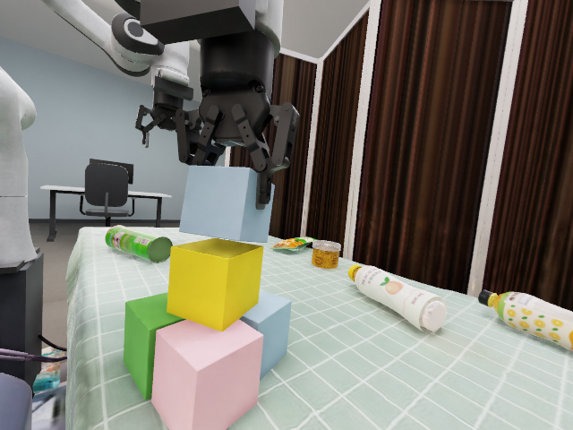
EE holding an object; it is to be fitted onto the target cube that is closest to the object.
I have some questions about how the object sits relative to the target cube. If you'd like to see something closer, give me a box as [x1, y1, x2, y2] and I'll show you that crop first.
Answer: [150, 130, 330, 310]
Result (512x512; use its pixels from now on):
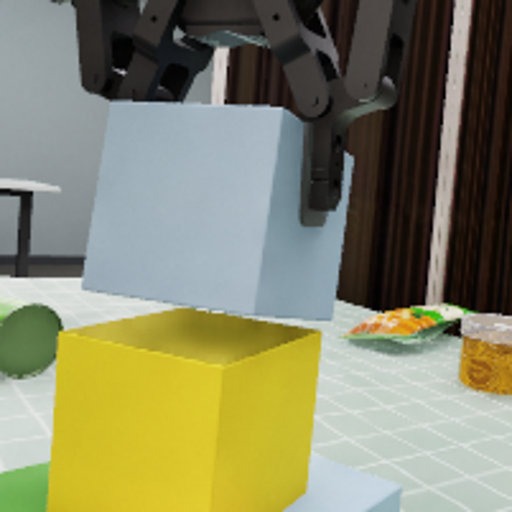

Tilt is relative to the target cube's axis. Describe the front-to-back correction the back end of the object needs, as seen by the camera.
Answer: Leaning toward the camera

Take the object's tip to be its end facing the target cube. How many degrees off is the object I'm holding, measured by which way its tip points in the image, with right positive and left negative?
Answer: -4°

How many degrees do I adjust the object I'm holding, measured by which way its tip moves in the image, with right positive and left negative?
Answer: 4°

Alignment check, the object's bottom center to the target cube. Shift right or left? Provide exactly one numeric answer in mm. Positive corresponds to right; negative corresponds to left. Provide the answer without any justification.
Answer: -5.0

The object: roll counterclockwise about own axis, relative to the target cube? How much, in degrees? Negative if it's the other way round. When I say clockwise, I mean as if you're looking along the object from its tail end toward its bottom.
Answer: +3

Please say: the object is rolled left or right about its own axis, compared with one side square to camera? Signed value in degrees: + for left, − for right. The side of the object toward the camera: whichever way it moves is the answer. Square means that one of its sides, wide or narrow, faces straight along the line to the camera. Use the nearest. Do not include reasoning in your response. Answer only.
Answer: +31

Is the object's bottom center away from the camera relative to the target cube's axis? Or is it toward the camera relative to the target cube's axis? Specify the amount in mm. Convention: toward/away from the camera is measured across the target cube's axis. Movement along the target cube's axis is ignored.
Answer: Hard to tell from this view: somewhere between 6.0 mm toward and 13.0 mm away. I'd look again from closer, or from another side.
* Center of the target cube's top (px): (201, 329)
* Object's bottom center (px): (216, 308)
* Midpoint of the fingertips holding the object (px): (229, 213)
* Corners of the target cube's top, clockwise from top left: (57, 329), (184, 304), (324, 330), (225, 365)
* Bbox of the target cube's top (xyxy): [57, 304, 324, 365]
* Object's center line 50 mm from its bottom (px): (235, 180)
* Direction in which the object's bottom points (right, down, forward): [-0.12, 0.99, -0.10]
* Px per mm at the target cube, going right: 2.7
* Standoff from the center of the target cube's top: 9.0 mm
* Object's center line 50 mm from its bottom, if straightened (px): (226, 178)
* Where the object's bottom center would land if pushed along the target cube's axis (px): (214, 331)
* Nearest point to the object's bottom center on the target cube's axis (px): (202, 306)
